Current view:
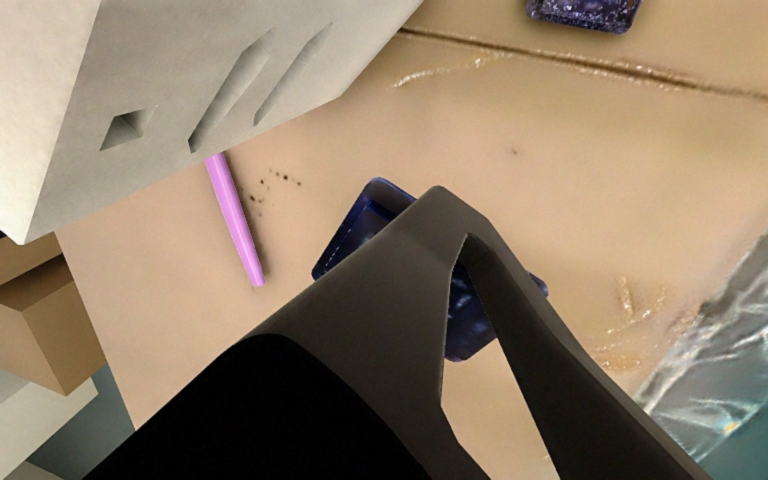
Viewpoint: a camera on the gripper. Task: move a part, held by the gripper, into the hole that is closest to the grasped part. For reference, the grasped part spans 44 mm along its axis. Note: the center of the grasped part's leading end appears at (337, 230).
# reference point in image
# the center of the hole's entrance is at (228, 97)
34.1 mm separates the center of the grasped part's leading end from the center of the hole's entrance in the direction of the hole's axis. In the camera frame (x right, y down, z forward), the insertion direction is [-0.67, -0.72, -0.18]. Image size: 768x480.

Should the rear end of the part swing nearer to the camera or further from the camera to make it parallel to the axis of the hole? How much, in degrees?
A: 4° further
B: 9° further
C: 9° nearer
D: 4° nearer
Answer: A
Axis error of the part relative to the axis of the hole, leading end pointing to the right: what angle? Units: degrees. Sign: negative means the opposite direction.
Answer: -15
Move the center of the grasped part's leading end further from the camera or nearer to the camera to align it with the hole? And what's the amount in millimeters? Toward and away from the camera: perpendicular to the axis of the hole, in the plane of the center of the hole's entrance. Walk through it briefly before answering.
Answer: Leading end at (337, 230), hole at (228, 97)
Gap along the axis ≈ 34.1 mm
Pushed straight in, it lands at (218, 106)
Its miss has a component of 0.5 px nearer to the camera
Scale that way ≈ 1.79 px/mm
Offset = 0.5 / 1.79 = 0.3 mm
Final answer: 0.3 mm further
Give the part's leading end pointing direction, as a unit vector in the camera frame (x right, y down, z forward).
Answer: [-0.84, -0.53, -0.13]
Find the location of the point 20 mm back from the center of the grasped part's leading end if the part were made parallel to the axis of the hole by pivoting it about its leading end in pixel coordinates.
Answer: (399, 294)
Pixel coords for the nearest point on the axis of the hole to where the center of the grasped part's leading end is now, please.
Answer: (346, 221)
